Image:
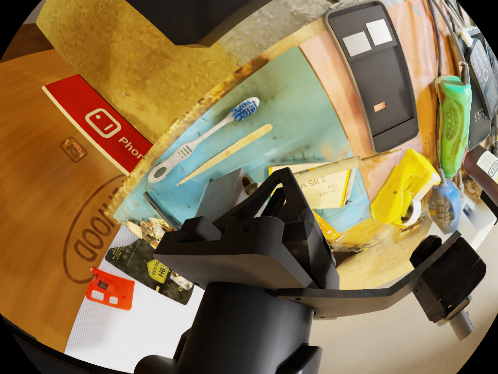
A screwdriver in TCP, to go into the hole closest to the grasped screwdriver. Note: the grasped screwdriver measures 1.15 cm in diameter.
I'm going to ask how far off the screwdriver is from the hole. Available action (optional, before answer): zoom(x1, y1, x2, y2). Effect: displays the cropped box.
zoom(190, 140, 290, 240)
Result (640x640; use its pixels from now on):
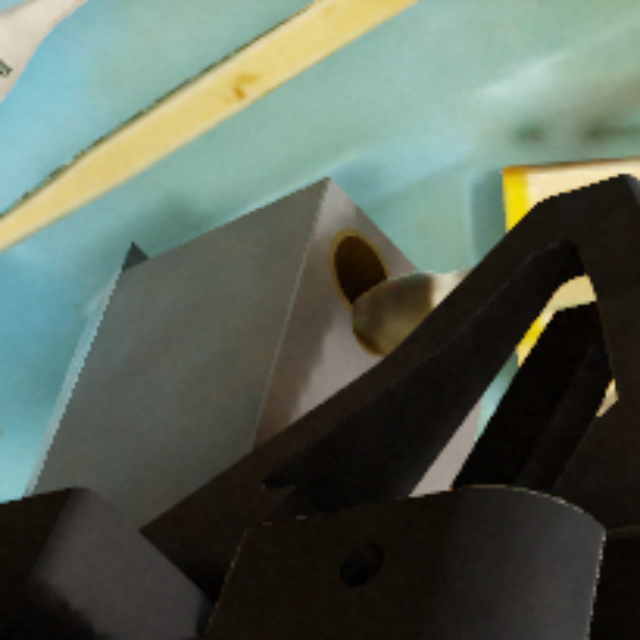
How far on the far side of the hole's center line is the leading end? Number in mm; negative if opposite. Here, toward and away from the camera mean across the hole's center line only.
-3.5
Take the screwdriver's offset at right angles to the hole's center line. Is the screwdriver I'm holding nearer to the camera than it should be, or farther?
It's nearer than it should be.
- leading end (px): (370, 326)
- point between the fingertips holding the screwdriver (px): (611, 229)
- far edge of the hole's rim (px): (384, 269)
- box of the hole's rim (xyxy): [334, 236, 388, 317]
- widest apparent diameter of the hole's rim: 85 px
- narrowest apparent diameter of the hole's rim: 47 px
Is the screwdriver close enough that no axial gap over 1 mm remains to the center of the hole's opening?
yes
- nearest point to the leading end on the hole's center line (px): (366, 275)
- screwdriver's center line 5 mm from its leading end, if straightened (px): (399, 316)
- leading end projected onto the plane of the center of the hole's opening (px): (366, 327)
